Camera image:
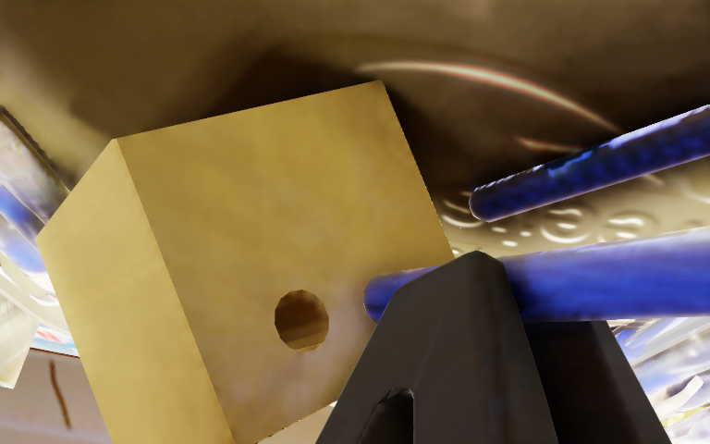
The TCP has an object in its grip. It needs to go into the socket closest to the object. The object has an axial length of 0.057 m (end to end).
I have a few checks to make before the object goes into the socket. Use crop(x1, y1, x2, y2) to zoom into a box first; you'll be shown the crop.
crop(210, 154, 500, 444)
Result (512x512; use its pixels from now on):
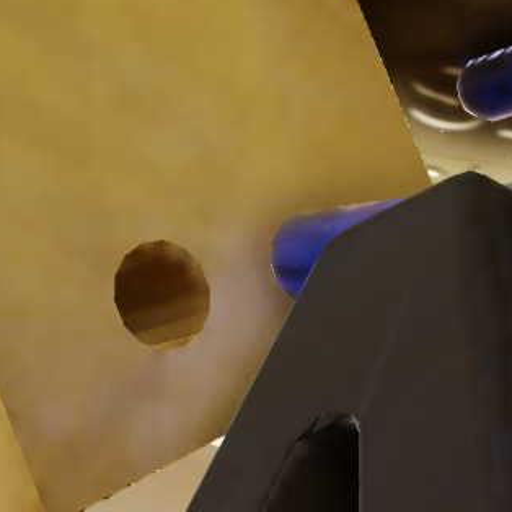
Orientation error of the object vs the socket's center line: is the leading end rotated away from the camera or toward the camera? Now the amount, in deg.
5.6° away
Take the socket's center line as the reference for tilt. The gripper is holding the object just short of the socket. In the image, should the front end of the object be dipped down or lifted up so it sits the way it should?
down
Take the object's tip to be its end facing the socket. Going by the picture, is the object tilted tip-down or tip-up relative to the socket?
tip-up
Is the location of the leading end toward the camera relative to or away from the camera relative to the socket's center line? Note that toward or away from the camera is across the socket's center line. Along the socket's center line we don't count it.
away
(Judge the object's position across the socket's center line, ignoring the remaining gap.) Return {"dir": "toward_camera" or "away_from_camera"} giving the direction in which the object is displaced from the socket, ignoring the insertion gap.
{"dir": "away_from_camera"}
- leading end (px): (297, 257)
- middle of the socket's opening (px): (163, 294)
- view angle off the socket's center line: 29.8°
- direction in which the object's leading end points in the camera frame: [-0.48, 0.13, 0.87]
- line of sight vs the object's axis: 30.7°
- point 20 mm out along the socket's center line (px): (315, 242)
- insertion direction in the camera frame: [-0.53, 0.26, 0.81]
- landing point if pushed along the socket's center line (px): (270, 266)
